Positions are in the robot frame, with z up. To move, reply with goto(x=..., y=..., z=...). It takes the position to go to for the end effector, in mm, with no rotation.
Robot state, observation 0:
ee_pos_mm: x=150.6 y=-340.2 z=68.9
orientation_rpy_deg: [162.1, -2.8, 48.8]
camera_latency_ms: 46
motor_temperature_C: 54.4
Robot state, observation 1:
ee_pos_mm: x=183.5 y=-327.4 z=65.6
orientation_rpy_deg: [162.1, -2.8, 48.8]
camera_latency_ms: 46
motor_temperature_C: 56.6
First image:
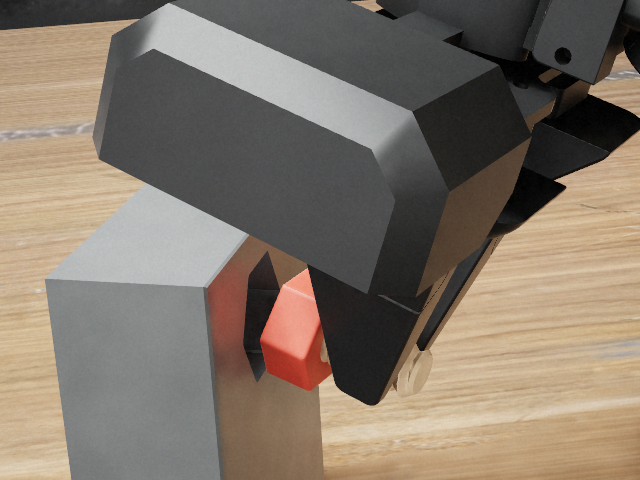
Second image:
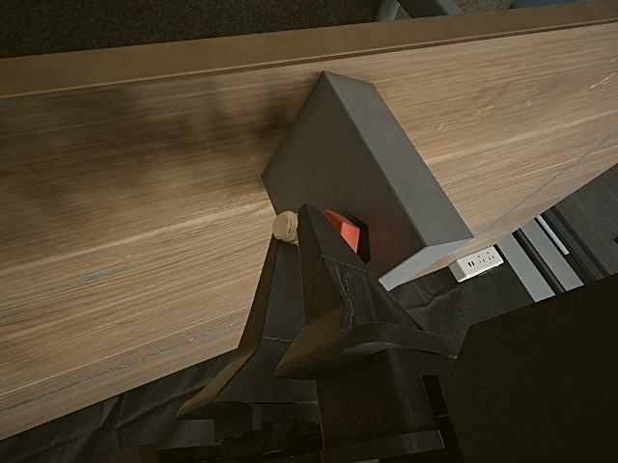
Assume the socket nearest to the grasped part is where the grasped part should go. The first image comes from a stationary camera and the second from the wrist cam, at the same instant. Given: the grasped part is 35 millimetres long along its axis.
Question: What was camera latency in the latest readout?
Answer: 46 ms
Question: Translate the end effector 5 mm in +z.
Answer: goto(x=183.5, y=-327.4, z=70.6)
